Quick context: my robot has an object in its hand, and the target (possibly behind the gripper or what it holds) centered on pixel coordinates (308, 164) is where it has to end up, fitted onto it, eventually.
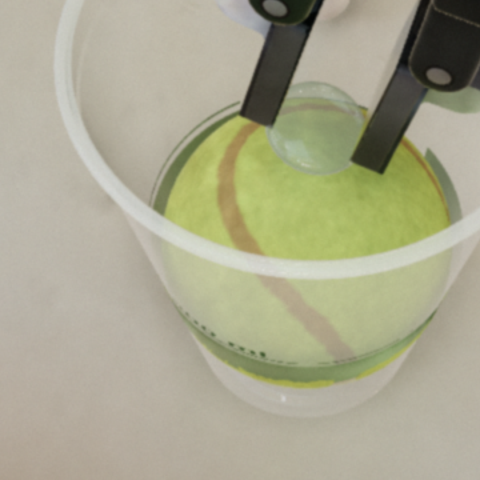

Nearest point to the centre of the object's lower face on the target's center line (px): (309, 143)
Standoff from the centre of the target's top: 8.0 mm
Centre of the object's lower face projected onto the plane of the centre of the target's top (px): (312, 156)
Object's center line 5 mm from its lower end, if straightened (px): (313, 121)
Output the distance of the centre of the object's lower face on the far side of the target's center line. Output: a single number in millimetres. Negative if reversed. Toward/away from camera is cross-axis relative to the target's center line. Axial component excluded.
2.1
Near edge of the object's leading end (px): (311, 178)
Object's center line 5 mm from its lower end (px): (318, 122)
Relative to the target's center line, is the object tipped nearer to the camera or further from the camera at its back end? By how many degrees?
Nearer, 4°
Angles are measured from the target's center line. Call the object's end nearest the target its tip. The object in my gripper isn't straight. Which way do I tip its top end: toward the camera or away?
Away from the camera.
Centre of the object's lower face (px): (313, 134)
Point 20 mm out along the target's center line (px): (309, 109)
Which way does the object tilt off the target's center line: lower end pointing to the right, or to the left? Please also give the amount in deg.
Left, 12°
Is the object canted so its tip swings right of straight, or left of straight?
Left
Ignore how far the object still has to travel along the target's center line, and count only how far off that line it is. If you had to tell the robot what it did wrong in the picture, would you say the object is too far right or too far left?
I'd say it's too far right.
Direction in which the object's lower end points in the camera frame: [-0.22, 0.46, 0.86]
